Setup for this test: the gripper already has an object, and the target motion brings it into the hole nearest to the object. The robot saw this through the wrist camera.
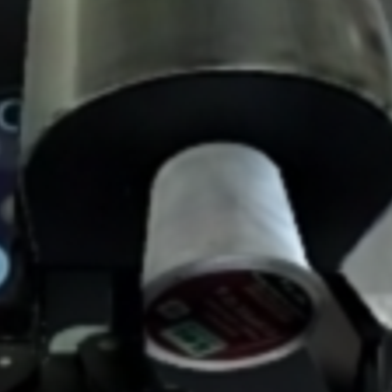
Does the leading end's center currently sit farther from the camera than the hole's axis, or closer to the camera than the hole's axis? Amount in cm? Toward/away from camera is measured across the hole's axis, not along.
Hard to tell from this view: somewhere between 2.20 cm closer and 1.20 cm closer. I'd look again from closer, or from another side.
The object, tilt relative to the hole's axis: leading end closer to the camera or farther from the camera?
farther
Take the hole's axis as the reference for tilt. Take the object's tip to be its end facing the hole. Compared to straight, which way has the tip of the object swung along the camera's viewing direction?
Away from the camera
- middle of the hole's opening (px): (215, 190)
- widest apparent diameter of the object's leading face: 125 px
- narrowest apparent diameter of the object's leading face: 85 px
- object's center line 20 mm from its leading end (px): (221, 240)
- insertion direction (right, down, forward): [0.00, -0.94, 0.34]
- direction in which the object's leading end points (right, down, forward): [0.04, -0.82, 0.58]
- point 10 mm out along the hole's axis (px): (217, 219)
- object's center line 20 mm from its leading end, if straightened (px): (220, 250)
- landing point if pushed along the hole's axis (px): (214, 161)
